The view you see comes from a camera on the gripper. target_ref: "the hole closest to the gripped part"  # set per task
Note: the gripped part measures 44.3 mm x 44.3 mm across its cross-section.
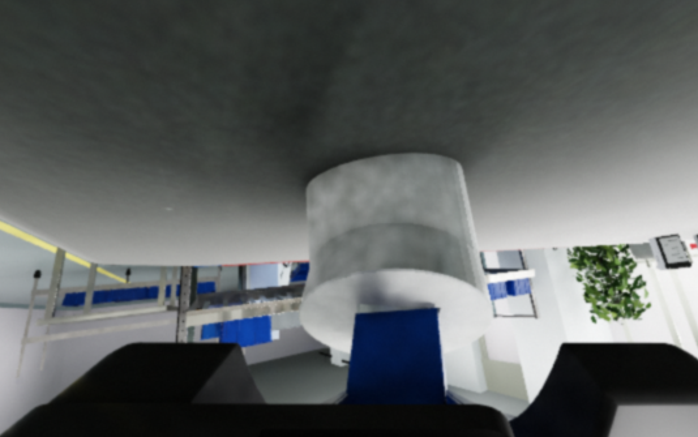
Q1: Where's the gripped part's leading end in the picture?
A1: [402, 328]
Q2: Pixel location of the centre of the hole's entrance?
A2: [395, 324]
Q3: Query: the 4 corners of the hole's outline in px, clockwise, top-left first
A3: [356, 304], [440, 307], [428, 341], [358, 339]
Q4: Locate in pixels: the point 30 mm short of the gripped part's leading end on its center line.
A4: [402, 386]
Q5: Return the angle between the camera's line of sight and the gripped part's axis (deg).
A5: 67°
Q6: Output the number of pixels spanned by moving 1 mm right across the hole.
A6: 1.7
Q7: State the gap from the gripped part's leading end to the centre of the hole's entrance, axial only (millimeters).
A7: 1.8 mm
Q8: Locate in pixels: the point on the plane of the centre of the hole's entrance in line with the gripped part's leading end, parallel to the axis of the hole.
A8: [401, 325]
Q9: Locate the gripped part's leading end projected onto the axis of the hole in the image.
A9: [395, 327]
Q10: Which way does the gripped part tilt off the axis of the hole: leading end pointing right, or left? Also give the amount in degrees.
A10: 0°
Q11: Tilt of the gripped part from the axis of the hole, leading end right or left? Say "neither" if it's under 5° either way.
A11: neither
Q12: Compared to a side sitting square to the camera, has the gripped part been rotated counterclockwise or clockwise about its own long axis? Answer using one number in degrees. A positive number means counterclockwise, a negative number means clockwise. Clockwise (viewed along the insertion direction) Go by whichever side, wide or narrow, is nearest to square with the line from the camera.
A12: +9
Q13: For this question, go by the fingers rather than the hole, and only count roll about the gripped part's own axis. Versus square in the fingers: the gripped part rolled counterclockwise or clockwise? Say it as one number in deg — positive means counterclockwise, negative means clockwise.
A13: +10
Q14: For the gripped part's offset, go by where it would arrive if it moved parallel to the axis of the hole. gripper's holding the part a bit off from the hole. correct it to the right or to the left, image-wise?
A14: to the left
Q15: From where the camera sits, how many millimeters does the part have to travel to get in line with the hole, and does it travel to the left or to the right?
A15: 3.5 mm, to the left
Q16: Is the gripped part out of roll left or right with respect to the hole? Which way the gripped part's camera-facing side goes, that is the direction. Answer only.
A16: left
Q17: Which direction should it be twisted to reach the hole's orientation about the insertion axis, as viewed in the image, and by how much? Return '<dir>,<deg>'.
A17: clockwise,14
